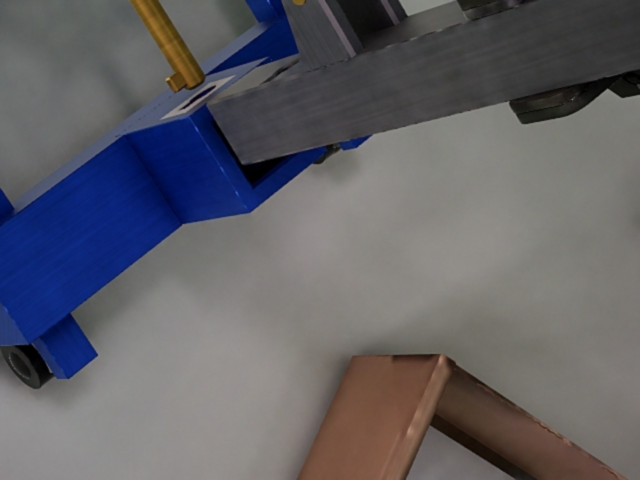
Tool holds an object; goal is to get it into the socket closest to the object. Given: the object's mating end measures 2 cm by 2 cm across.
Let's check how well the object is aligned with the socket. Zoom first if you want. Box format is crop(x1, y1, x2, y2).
crop(80, 0, 460, 380)
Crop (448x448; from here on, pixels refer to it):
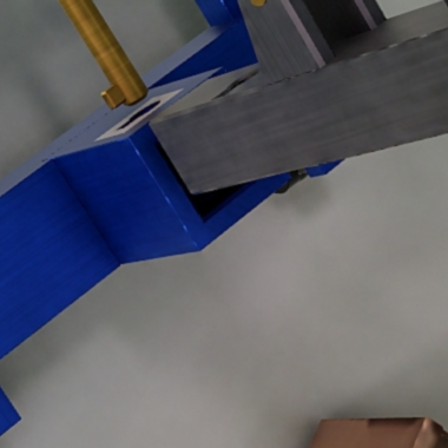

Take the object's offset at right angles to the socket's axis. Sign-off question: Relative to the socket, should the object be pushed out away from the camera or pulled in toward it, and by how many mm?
Out away from the camera, 8.5 mm
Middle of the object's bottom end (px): (199, 137)
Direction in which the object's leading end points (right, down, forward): [-0.53, 0.09, 0.85]
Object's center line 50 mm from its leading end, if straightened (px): (315, 107)
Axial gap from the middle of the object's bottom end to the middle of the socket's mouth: 11.1 mm
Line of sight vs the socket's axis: 31°

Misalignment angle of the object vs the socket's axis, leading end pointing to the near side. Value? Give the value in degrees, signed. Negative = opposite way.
1
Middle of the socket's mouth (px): (212, 158)
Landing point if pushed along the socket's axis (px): (176, 143)

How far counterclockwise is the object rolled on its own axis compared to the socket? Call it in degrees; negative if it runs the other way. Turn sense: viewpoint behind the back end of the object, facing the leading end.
-1

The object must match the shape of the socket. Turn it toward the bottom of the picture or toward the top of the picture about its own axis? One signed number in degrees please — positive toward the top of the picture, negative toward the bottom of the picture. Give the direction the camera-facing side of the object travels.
-1
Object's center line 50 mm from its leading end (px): (316, 103)

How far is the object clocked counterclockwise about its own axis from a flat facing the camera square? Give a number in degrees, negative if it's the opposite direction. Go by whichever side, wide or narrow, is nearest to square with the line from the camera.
17

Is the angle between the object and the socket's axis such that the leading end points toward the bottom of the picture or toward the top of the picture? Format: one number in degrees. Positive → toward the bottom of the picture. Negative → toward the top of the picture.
1

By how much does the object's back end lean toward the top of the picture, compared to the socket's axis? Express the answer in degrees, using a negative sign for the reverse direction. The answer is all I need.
1
